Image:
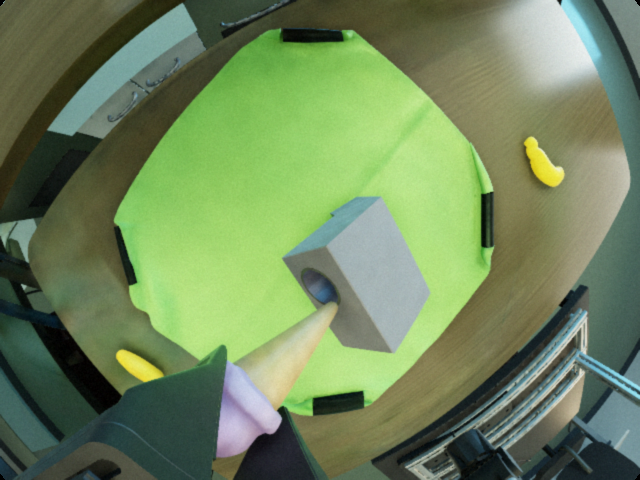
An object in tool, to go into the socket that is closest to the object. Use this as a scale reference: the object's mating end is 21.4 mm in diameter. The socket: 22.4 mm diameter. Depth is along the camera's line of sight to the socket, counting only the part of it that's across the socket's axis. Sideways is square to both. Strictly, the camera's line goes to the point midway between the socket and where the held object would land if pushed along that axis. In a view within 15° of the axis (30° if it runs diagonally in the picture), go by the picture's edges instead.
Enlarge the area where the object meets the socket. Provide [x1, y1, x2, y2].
[210, 200, 430, 420]
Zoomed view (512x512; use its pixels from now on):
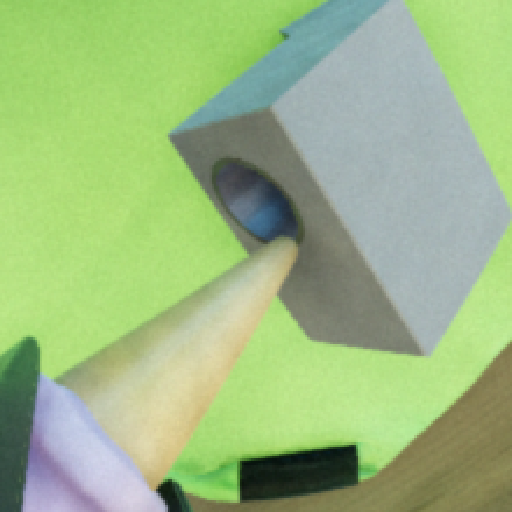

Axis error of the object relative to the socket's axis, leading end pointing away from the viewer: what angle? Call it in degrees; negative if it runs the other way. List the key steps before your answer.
If it were straight, the object would be seen about 61° from end-on
It's seen about 66° from end-on
Its tail end leans 66 - 61 = 5° away from the viewer, so its leading end points toward the viewer
=> -5

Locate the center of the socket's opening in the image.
(256,205)

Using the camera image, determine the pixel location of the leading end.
(292,241)

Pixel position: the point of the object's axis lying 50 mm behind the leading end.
(123,412)

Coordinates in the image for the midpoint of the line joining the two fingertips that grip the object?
(86,436)

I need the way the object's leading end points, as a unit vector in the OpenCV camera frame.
[0.65, -0.57, 0.51]

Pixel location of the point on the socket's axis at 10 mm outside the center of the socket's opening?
(226,234)

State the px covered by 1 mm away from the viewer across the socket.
2.2

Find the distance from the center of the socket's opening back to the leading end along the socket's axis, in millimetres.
2.0 mm

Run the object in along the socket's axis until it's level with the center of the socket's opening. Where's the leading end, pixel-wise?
(298,234)

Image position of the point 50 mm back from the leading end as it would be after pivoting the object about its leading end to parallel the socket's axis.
(126,413)
